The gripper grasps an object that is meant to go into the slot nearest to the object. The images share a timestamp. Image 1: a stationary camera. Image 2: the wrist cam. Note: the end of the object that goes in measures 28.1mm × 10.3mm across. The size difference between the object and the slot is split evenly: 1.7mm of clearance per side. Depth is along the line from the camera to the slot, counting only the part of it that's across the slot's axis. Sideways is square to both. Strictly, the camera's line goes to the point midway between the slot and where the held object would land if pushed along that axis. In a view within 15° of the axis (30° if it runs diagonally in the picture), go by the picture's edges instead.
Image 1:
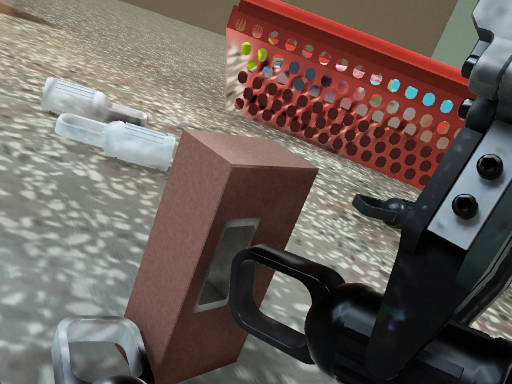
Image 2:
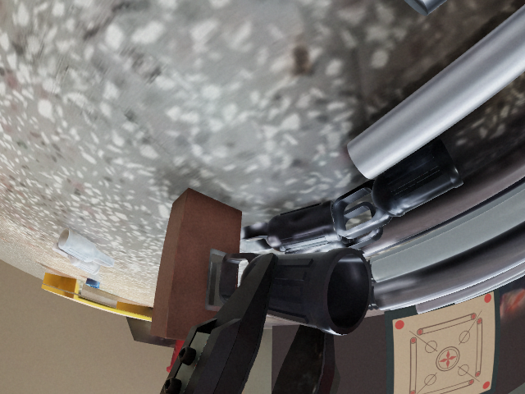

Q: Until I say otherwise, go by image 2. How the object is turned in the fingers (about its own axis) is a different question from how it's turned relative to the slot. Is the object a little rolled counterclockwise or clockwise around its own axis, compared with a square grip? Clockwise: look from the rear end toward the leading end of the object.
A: Counterclockwise
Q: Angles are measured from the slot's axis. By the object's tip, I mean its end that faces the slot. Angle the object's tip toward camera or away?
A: toward
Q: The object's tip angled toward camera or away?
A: away
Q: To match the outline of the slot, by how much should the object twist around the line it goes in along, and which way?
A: Clockwise, 7°.
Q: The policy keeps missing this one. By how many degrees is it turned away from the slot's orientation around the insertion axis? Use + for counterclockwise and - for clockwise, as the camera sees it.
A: 7°
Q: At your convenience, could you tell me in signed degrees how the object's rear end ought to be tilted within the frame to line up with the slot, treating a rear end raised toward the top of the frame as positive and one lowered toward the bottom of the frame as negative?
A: +12°
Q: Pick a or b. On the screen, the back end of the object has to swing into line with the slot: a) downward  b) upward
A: b
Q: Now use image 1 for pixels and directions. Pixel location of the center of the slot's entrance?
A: (226, 265)
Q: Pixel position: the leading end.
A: (238, 279)
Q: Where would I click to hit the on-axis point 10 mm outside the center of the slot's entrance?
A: (244, 282)
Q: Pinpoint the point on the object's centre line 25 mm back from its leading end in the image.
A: (299, 307)
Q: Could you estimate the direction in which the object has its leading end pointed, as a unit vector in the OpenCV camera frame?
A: [-0.76, -0.23, 0.61]
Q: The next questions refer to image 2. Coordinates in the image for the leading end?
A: (226, 278)
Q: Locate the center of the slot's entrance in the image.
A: (219, 280)
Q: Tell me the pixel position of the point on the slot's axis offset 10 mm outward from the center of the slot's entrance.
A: (228, 278)
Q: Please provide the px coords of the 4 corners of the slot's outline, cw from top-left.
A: (211, 253), (230, 258), (227, 307), (207, 304)
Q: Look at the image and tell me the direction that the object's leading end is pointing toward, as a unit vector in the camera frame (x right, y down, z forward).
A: [-0.59, 0.20, 0.78]
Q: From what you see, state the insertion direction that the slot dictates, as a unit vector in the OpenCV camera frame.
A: [-0.67, 0.40, 0.63]
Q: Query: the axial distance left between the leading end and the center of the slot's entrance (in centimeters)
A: 0.8
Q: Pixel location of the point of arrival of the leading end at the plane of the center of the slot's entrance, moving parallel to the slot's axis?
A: (219, 280)
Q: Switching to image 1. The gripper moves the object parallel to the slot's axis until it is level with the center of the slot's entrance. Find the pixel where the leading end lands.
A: (225, 266)
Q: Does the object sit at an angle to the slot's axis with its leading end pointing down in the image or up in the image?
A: Down
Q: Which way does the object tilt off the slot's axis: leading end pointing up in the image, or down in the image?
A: Down
